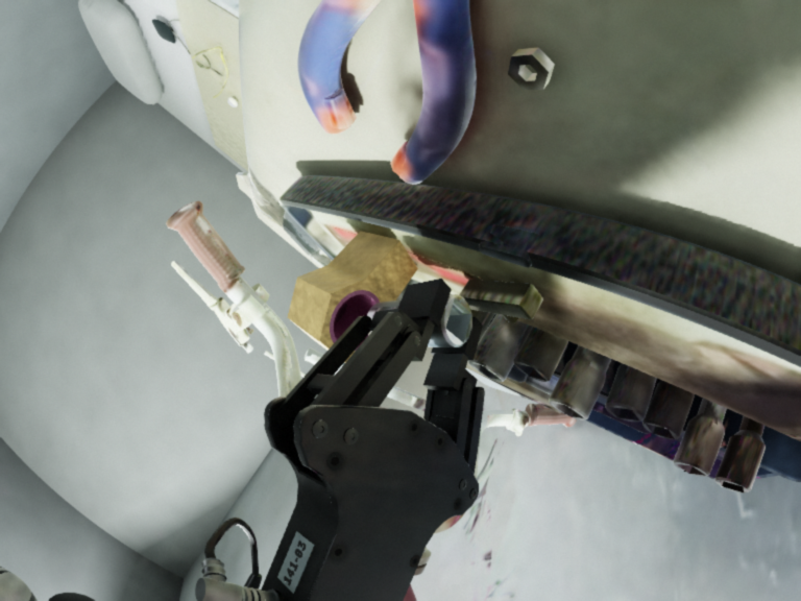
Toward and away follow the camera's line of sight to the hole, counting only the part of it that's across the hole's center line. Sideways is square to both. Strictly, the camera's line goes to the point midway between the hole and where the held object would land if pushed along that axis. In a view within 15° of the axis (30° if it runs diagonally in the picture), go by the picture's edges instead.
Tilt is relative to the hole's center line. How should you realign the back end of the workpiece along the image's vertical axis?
Tilt it down
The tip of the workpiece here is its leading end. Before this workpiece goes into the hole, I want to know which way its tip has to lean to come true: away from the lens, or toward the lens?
Toward the lens
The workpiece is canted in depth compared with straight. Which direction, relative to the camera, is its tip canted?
Away from the camera
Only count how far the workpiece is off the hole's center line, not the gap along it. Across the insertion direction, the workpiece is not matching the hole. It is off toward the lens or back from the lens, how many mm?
Back from the lens, 8.1 mm.
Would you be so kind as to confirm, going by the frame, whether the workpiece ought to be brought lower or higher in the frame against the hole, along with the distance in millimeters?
Lower, 4.6 mm
